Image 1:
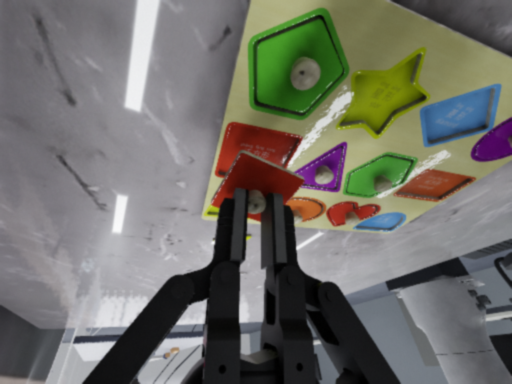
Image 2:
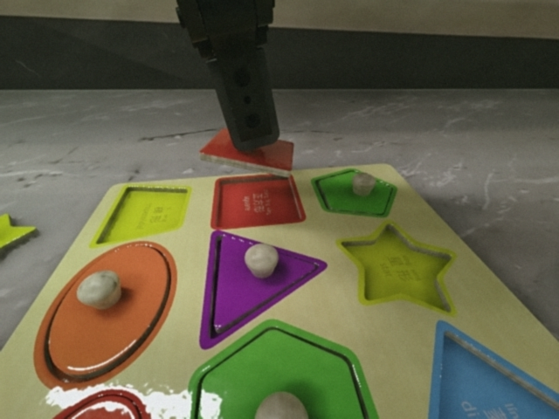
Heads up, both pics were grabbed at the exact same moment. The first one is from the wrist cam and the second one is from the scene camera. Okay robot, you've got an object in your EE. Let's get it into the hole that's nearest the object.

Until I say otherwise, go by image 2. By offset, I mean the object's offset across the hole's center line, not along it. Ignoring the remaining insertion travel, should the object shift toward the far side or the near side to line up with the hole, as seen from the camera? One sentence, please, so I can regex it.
It should shift toward the near side.
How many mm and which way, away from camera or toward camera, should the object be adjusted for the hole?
2 mm toward the camera.
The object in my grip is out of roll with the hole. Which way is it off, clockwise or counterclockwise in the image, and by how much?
Clockwise, by 13°.
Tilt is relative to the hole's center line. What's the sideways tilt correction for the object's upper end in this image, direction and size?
Left, 12°
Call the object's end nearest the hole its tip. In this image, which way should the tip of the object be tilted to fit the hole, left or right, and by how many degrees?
Right, 12 degrees
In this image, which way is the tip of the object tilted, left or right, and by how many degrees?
Left, 12 degrees
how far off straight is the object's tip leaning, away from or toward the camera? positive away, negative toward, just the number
-5°
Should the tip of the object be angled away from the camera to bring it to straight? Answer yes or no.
yes
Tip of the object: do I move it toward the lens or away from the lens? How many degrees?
Away from the lens, 5°
